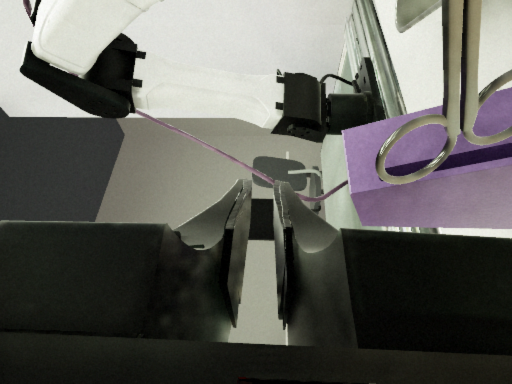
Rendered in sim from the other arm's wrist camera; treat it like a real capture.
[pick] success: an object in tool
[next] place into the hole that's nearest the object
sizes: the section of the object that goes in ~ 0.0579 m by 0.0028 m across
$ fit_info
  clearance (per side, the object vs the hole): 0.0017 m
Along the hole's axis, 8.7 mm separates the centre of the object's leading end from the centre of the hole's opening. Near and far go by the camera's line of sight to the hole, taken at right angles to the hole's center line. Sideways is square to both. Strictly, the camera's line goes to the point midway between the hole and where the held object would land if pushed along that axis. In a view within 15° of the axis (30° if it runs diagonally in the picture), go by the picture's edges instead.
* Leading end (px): x=459, y=158
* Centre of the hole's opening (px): x=460, y=159
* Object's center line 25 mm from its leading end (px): x=460, y=109
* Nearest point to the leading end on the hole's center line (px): x=462, y=146
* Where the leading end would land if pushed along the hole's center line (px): x=457, y=171

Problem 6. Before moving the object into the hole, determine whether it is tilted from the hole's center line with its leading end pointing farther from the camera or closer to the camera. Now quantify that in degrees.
2° closer

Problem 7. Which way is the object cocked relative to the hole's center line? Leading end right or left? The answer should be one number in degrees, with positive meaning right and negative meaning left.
+3

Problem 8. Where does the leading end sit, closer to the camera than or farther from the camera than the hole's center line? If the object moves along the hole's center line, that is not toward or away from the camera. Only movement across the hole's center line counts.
Closer

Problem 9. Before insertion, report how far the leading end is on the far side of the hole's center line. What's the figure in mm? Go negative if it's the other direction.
-5.4

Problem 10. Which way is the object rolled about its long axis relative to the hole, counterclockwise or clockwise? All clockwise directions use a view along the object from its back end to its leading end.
Counterclockwise

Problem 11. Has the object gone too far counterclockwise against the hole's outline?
Yes
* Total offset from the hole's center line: 5.4 mm
